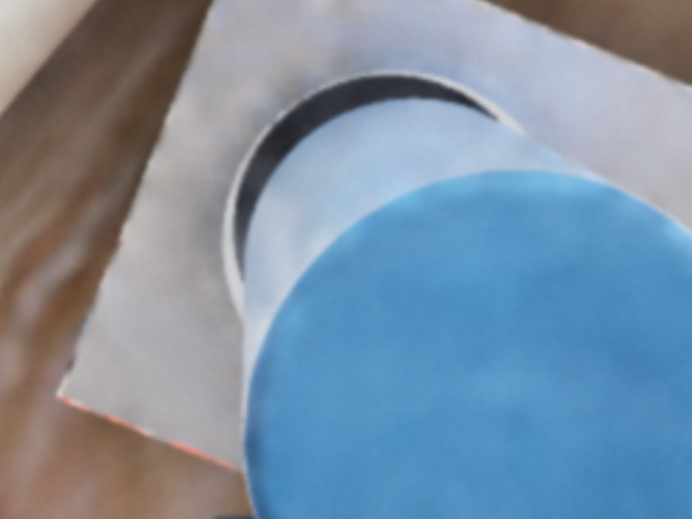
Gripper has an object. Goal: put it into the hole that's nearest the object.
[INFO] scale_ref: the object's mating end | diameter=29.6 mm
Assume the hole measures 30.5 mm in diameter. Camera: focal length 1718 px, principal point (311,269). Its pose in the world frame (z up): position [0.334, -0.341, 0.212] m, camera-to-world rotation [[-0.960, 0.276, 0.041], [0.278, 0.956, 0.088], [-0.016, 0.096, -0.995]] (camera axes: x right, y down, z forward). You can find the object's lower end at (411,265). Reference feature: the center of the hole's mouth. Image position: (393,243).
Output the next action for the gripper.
Swing the object's tail end 3 deg left and 4 deg up in the image, pivoting on its leading end. Move the object 1.6 mm left and 1.8 mm up in the image. Then slide it straight in.
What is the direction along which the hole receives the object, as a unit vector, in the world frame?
[0.00, 0.00, -1.00]
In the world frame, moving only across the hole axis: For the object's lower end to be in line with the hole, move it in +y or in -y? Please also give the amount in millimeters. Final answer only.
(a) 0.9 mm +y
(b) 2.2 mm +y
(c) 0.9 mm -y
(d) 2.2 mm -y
d
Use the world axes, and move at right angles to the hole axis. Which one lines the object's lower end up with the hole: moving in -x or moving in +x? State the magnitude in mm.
1.0 mm +x
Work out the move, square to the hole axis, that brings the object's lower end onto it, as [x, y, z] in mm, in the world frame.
[1.0, -2.2, 0.0]
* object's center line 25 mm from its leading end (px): (444,318)
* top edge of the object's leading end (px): (413,97)
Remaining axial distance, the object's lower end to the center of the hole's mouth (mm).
Can't tell exactly from nearly end-on: about 0 to 9 mm. A look from the side would help.
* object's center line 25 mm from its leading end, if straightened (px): (425,297)
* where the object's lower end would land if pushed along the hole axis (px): (410,263)
